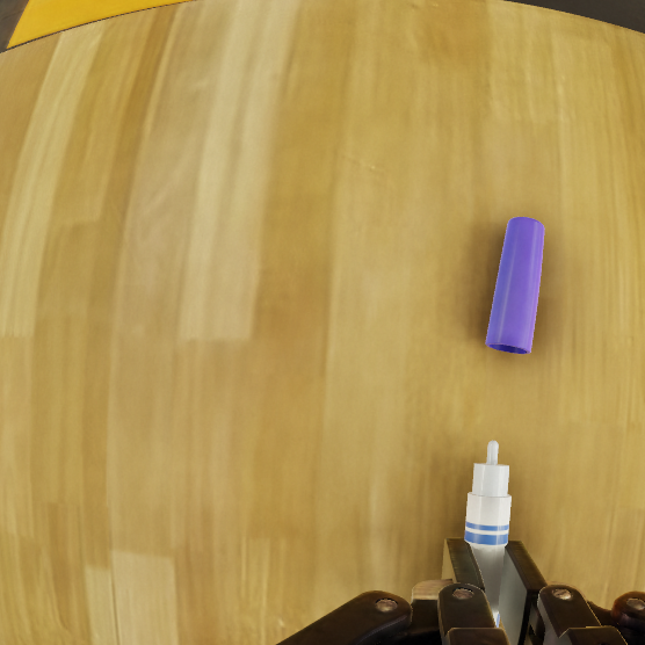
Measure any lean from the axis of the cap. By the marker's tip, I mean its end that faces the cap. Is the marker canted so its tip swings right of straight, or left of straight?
Left

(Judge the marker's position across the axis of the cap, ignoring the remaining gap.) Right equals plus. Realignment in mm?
-1 mm

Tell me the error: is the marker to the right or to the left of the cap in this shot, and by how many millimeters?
To the right, 1 millimeter

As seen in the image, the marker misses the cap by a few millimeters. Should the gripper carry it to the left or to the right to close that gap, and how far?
To the left, 1 mm
